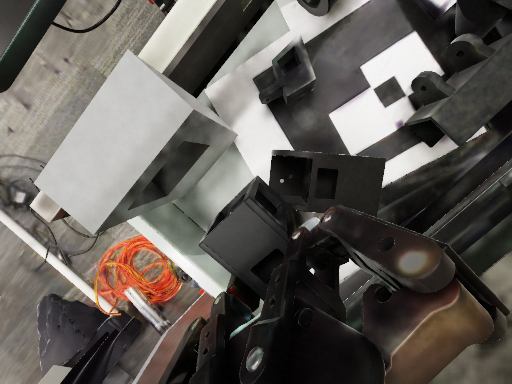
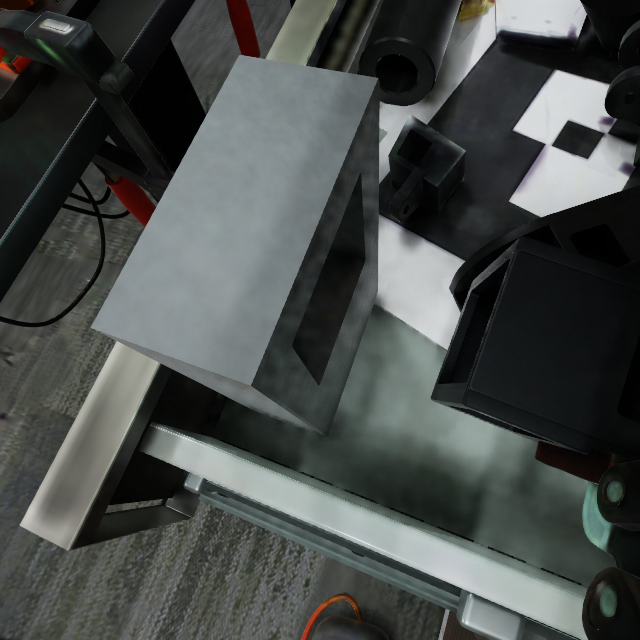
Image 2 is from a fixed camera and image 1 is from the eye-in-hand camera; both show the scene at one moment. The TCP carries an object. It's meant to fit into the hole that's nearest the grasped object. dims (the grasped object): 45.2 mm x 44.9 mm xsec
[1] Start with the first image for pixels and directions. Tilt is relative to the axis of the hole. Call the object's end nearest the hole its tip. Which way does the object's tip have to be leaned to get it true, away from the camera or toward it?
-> Away
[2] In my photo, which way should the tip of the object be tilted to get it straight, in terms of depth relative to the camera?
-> Away from the camera
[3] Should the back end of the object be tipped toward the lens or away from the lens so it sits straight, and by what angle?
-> Toward the lens, 7°
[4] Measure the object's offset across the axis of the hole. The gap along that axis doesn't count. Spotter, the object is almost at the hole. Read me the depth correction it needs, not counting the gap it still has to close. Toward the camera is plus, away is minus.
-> +9 mm
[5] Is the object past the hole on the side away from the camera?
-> Yes
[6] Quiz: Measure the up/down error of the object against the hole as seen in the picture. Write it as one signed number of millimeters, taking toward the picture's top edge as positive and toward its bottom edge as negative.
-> +8 mm
